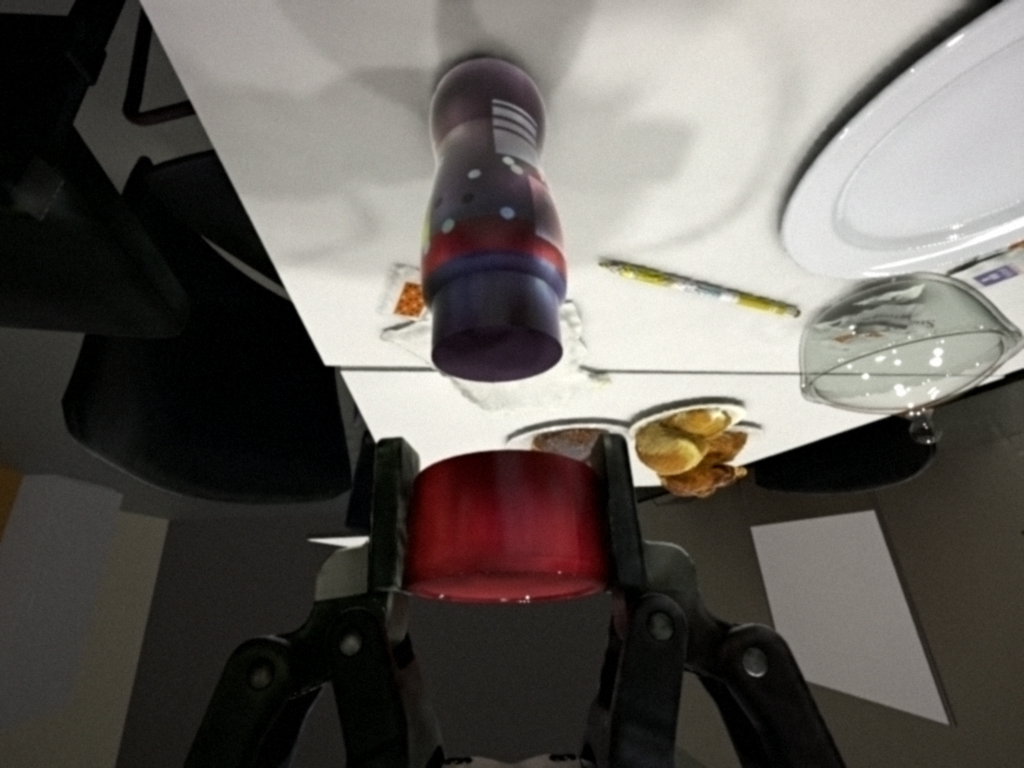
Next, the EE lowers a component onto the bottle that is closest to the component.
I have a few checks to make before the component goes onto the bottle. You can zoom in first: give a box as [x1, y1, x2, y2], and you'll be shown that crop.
[320, 260, 770, 710]
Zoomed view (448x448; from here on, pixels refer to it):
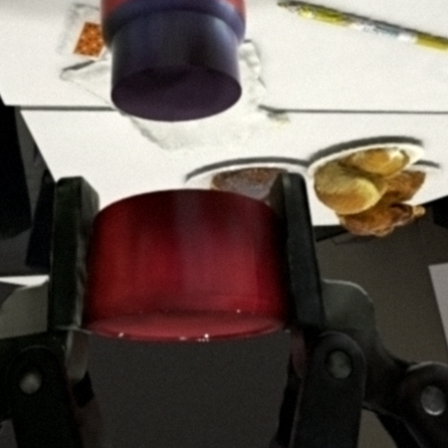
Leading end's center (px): (185, 224)
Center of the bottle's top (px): (177, 98)
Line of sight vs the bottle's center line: 65°
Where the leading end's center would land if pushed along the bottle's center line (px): (178, 97)
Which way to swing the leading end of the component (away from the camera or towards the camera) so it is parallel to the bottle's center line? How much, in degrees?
10° towards
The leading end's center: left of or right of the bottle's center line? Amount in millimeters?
0.5 mm right
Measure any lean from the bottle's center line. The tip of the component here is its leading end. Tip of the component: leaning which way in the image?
Right
